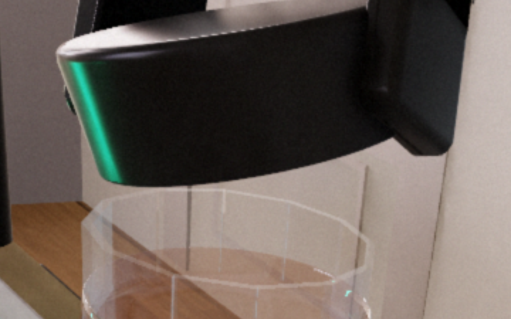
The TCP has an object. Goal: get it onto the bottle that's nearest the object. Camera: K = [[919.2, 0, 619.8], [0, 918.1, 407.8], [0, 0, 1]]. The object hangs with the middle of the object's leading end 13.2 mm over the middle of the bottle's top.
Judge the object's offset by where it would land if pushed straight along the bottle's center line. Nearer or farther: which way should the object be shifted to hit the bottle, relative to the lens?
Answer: Nearer

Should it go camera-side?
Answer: Yes.

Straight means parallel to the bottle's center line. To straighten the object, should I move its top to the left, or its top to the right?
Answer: Top to the right

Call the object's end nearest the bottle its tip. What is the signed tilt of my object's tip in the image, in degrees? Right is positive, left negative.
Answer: 20°

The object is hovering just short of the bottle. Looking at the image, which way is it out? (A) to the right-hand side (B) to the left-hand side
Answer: A

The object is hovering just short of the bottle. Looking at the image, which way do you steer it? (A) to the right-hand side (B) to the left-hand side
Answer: B
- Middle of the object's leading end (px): [263, 141]
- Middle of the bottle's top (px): [238, 233]
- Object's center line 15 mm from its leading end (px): [235, 45]
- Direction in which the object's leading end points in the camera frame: [0.11, 0.86, 0.50]
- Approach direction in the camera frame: [-0.24, 0.86, 0.45]
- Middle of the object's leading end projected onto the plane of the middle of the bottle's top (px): [258, 217]
